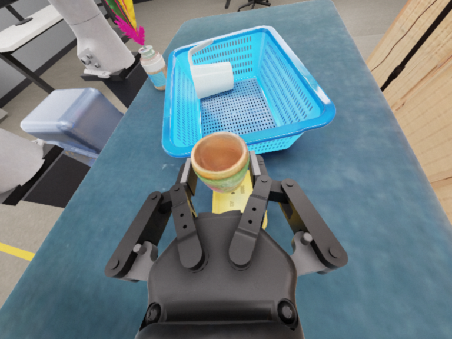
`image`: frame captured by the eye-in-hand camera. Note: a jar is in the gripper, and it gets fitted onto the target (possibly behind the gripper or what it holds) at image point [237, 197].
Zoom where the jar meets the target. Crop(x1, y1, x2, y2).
crop(140, 100, 300, 260)
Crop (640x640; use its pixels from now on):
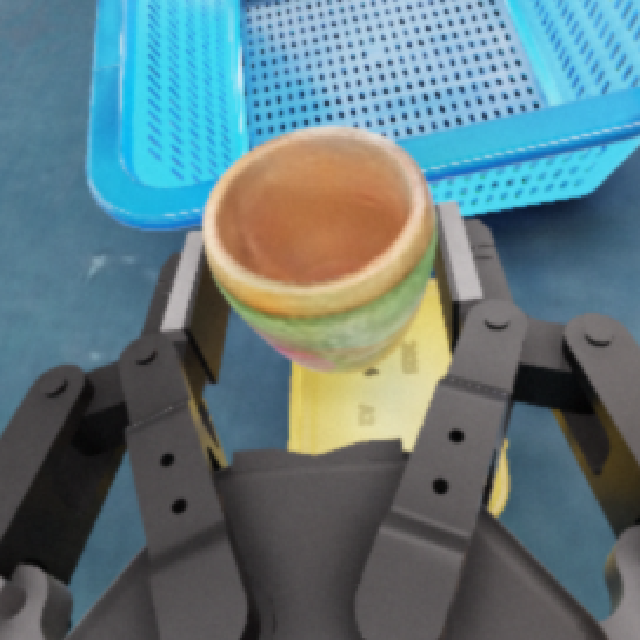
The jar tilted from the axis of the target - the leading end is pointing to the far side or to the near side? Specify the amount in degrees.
near side, 8°
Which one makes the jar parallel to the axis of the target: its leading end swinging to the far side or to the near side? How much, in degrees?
far side, 8°
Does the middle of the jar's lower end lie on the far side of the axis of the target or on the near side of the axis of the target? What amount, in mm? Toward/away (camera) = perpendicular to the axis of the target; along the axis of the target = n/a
far side, 20.2 mm
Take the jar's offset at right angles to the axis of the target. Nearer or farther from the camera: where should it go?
nearer
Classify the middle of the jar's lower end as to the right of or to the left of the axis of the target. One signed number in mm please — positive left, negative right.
7.9
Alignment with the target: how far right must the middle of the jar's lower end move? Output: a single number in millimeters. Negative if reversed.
7.9
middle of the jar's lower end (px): (343, 313)
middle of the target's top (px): (391, 390)
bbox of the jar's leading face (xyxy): [274, 257, 413, 377]
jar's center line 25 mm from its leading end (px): (330, 266)
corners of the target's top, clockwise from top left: (301, 289), (473, 277), (505, 518), (294, 522)
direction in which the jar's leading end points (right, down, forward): [0.14, 0.58, 0.80]
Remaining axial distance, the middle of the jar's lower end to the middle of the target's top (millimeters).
Hard to tell from this far: about 23 to 44 mm. A closer look would settle it.
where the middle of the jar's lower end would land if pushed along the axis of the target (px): (354, 345)
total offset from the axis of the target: 21.7 mm
